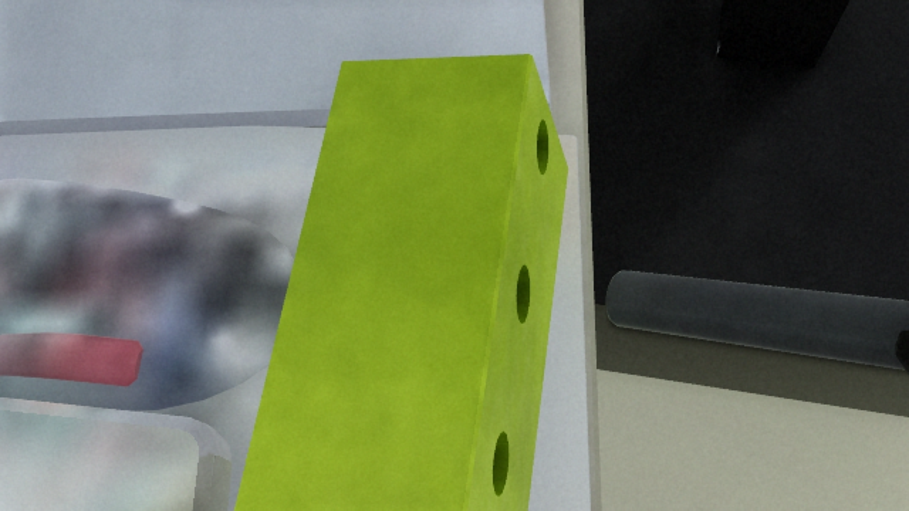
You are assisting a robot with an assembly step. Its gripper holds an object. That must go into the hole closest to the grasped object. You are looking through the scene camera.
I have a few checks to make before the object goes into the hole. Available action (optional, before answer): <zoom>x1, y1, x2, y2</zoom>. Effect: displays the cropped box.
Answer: <zoom>500, 100, 860, 460</zoom>
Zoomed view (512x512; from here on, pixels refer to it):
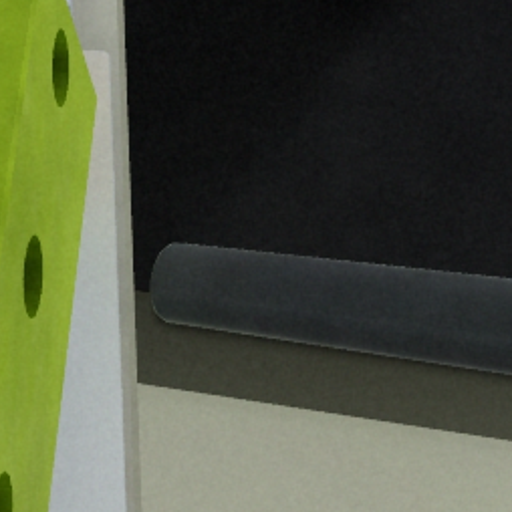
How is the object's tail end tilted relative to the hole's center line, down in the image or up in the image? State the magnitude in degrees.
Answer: down, 4°
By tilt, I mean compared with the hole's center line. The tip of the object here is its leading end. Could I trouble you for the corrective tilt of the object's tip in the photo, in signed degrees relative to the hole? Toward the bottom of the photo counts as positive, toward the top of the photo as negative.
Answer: +4°
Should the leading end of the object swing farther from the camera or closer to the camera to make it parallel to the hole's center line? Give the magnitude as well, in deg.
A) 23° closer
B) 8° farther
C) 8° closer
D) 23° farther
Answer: A
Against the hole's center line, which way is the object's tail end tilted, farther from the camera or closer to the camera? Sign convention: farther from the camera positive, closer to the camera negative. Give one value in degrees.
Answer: -23
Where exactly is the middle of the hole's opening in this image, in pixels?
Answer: (33, 276)
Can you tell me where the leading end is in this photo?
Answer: (168, 281)
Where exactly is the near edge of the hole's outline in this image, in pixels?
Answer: (23, 276)
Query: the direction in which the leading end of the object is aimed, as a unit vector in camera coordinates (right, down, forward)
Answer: [-0.75, -0.08, 0.65]
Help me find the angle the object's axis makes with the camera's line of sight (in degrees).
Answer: 60°
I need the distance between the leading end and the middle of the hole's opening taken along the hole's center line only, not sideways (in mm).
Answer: 16 mm
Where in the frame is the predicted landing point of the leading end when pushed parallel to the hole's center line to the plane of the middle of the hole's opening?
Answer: (33, 276)
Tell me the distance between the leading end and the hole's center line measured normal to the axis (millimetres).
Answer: 0 mm
